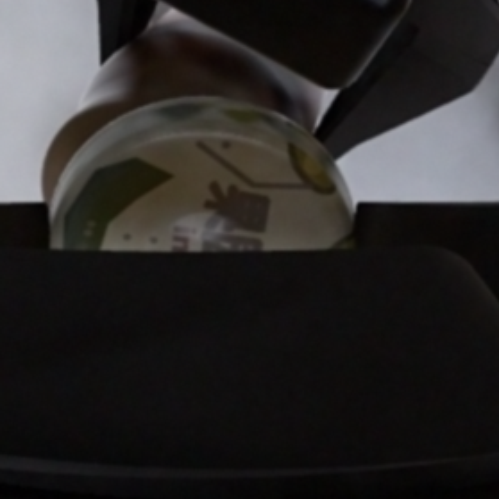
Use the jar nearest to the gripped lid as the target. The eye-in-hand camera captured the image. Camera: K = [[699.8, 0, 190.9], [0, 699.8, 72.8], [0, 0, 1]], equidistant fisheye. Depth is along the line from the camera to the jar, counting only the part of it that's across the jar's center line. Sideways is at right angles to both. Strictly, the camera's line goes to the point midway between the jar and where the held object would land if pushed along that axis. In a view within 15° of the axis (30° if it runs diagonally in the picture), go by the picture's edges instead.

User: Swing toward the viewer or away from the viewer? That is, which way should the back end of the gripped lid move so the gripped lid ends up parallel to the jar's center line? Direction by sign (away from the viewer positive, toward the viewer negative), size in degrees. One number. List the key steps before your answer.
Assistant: Leading end at (202, 240)
10 mm back along its center line: (202, 267)
If it were straight, that would be at (186, 270)
The difference has a component of 8.3 px toward the viewer
At about 4.25 px/mm, that's 8.3 / 4.25 = 2.0 mm
Its back end leans asin(2.0 / 10) = 12° that way, so its leading end points away from the viewer
Answer: 12

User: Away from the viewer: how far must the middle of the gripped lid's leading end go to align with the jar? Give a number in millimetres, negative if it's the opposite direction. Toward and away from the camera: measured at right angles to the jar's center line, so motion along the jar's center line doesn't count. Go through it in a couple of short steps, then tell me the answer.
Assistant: Leading end at (202, 240), jar at (137, 216)
Gap along the axis ≈ 18.4 mm
Pushed straight on, it lands at (226, 192)
Its miss has a component of 66.6 px toward the viewer
Scale that way ≈ 3.65 px/mm
Offset = 66.6 / 3.65 = 18.2 mm
Answer: 18.2

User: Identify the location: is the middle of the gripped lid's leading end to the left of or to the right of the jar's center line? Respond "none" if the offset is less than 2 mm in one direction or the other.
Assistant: Right

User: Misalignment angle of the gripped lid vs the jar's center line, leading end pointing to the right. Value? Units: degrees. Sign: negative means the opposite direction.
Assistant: -12
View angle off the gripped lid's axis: 30 deg
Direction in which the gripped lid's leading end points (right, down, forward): [0.01, -0.29, 0.96]
